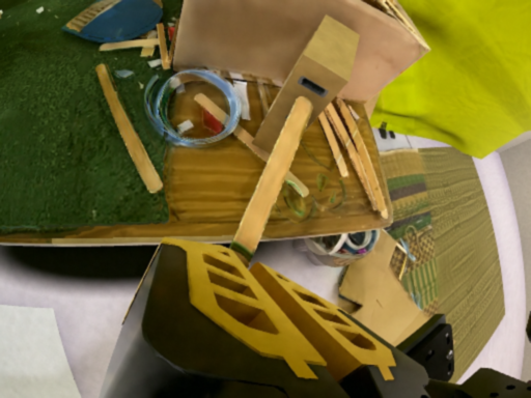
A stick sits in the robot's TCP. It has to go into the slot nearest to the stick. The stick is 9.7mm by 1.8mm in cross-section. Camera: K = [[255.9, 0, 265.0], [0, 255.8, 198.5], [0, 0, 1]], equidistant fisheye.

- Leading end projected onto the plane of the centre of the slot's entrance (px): (309,92)
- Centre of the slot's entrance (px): (312,86)
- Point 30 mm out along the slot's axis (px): (296,127)
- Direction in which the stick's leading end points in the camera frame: [0.37, -0.88, 0.31]
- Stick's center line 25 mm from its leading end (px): (290,137)
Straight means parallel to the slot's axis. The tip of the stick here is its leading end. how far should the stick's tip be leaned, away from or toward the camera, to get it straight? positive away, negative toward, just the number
+6°
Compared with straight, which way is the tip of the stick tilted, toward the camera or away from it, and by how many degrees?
Toward the camera, 6°
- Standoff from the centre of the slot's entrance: 5 mm
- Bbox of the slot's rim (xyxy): [299, 77, 326, 96]
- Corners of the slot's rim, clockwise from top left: (303,77), (326,90), (321,96), (299,83)
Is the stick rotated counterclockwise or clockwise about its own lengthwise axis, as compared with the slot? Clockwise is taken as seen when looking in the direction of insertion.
Clockwise
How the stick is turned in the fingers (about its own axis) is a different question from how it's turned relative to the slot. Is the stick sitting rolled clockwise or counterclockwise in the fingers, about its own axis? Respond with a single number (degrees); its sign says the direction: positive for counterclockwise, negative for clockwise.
2
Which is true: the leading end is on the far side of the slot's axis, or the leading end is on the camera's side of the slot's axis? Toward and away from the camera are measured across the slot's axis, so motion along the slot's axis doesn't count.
Far side
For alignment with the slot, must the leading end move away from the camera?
No
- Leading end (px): (307,98)
